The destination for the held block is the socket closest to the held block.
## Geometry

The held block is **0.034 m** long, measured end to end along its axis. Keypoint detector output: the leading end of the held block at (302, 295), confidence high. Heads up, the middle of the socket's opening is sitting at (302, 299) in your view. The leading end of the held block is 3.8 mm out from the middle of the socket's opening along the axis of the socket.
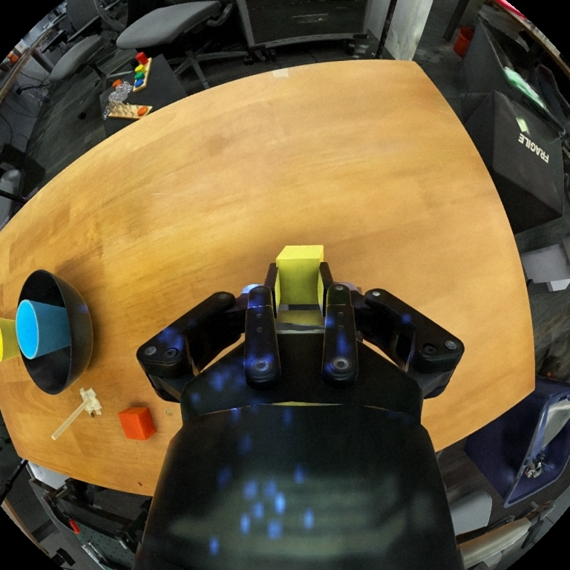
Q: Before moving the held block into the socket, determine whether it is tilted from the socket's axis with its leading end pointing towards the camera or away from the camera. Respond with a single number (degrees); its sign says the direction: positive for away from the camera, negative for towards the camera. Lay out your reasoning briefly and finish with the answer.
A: If it were straight, the held block would be seen about 62° from end-on
It's seen about 61° from end-on
Its back end leans 62 - 61 = 1° towards the camera, so its leading end points away from the camera
=> 1
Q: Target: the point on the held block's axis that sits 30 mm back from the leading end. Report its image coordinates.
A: (301, 256)
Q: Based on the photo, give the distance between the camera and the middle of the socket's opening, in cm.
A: 18.5 cm
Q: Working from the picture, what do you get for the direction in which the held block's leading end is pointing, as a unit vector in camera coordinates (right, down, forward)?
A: [0.05, 0.90, 0.44]
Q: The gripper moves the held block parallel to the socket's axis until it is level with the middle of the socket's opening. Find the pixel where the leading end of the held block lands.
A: (302, 299)
